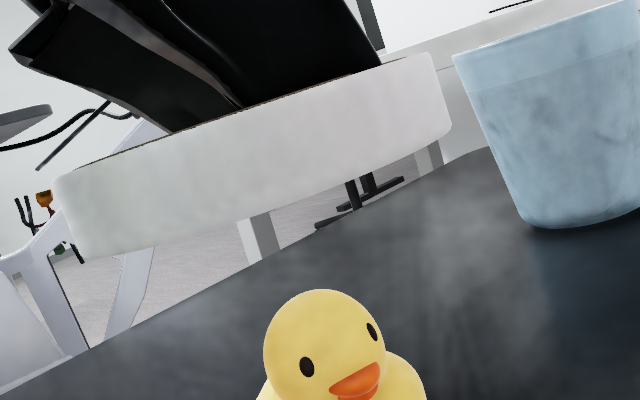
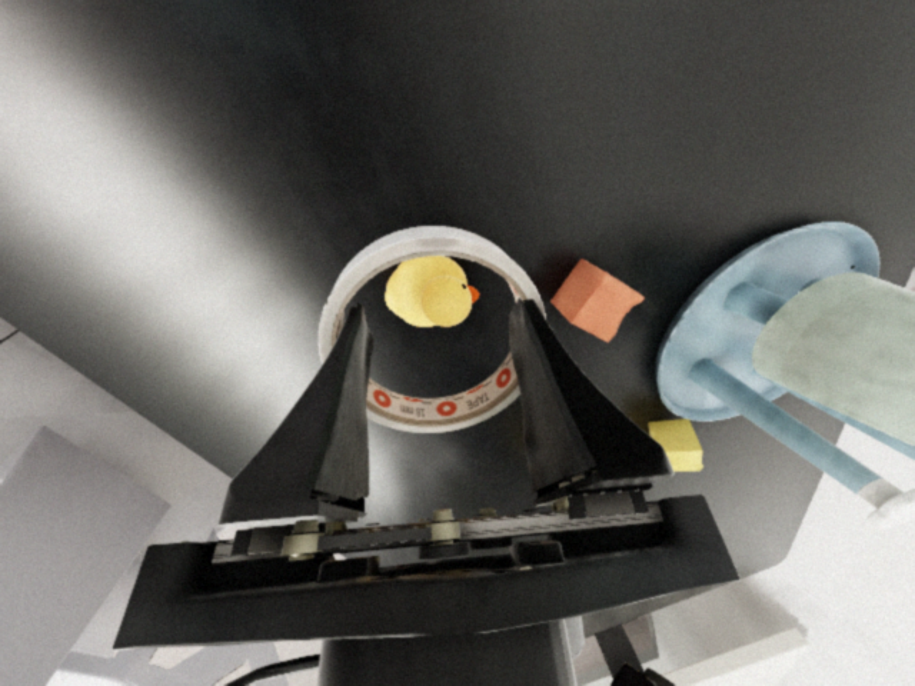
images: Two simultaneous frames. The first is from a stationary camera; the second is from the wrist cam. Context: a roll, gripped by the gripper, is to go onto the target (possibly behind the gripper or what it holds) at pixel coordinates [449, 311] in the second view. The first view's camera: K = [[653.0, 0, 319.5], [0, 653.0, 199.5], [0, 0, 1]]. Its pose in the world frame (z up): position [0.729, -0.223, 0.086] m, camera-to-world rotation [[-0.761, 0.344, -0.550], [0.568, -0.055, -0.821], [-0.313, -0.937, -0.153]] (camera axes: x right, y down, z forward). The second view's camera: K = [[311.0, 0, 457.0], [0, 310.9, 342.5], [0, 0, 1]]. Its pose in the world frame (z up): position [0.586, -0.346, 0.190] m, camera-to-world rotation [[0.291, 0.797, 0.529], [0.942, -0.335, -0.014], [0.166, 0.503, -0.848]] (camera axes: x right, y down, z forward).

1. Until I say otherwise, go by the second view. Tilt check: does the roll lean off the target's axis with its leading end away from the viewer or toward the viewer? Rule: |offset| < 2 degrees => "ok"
ok

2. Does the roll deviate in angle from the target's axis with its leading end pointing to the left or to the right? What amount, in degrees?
Right, 1 degree

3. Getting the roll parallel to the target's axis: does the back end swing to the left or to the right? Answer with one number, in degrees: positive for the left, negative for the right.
-1

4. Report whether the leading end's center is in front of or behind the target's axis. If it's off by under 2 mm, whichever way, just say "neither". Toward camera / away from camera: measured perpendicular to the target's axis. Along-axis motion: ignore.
In front
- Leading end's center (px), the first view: [269, 187]
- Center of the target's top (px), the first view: [306, 297]
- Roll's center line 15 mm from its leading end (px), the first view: [248, 127]
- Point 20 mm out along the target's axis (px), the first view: [278, 215]
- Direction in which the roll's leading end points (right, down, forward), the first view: [0.32, 0.93, 0.15]
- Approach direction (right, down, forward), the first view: [0.31, 0.94, 0.15]
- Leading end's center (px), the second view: [434, 331]
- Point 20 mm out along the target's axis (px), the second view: [455, 329]
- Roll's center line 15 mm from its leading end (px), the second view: [438, 349]
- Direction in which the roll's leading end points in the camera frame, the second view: [-0.16, -0.51, 0.84]
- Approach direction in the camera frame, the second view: [-0.17, -0.50, 0.85]
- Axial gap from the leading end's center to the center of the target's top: 25.3 mm
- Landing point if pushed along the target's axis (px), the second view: [429, 307]
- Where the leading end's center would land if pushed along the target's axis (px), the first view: [303, 285]
